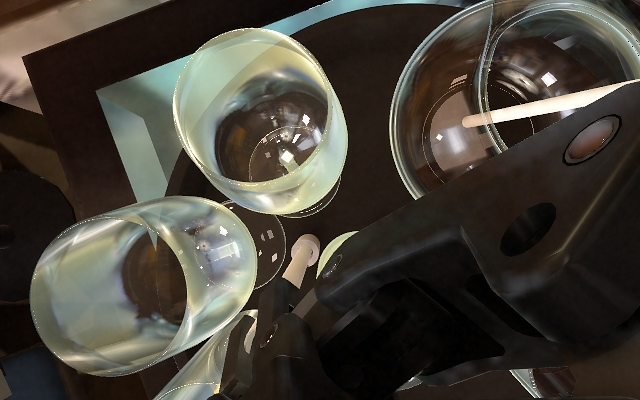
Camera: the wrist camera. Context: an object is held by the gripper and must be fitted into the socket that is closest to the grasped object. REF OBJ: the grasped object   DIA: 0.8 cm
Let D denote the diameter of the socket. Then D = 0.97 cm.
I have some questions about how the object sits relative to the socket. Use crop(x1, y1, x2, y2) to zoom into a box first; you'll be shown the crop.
crop(250, 210, 350, 310)
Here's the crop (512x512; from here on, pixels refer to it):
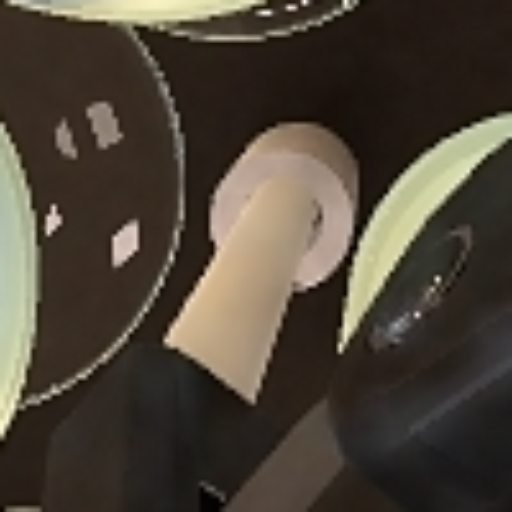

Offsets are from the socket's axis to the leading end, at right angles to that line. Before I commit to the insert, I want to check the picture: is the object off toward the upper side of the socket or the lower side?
It's off toward the upper side in the picture.

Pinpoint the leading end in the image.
(283, 209)

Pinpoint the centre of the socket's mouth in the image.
(281, 220)

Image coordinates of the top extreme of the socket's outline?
(282, 179)

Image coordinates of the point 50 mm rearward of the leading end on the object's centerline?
(259, 261)

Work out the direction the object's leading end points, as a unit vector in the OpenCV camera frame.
[0.02, -0.01, 1.00]

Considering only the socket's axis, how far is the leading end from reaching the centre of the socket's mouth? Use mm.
Hard to tell from nearly end-on: roughly 0 to 11 mm. A look from the side would help.

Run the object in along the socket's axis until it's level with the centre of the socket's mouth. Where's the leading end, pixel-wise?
(284, 207)

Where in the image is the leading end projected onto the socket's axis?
(280, 223)

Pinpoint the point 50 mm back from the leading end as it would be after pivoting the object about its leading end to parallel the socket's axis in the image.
(263, 253)

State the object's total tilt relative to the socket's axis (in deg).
1 degree
